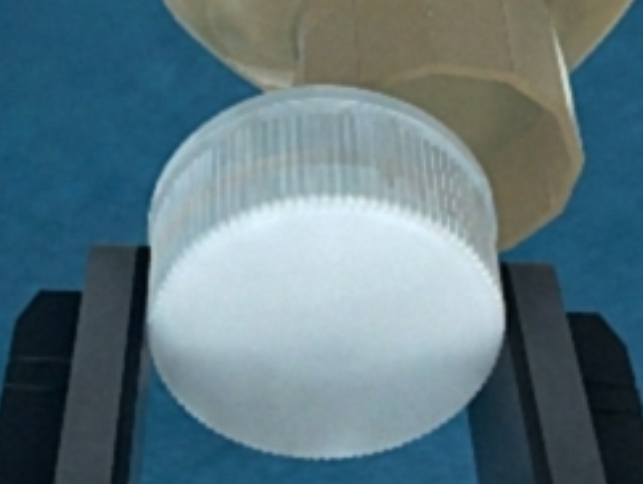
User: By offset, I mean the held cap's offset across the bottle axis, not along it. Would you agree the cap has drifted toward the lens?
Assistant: No
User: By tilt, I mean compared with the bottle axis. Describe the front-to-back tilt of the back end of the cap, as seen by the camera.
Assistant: Leaning toward the camera
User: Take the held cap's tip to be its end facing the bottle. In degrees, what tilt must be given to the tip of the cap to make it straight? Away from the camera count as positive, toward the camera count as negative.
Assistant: -9°
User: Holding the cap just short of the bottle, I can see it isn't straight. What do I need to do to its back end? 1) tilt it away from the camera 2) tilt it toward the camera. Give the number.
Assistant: 1
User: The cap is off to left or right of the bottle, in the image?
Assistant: Left
